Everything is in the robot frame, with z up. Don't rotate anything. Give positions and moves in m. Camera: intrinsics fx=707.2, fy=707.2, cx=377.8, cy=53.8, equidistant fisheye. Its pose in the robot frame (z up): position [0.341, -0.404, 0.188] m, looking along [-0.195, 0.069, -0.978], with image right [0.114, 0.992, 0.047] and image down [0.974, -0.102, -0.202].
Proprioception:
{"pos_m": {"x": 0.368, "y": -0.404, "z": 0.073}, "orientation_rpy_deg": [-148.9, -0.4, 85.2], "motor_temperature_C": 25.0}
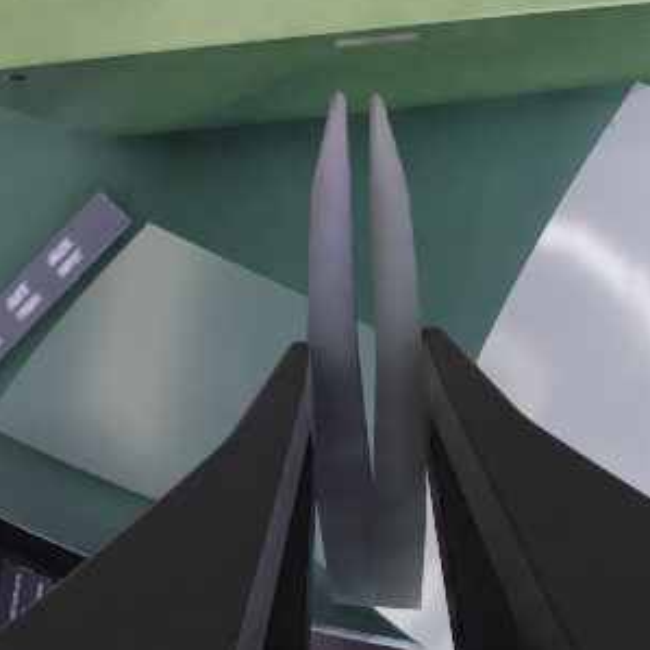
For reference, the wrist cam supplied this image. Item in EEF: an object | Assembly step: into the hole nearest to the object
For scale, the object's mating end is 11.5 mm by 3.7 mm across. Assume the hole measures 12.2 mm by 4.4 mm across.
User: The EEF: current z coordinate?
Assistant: 0.073
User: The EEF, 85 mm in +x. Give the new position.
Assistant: {"x": 0.453, "y": -0.404, "z": 0.073}
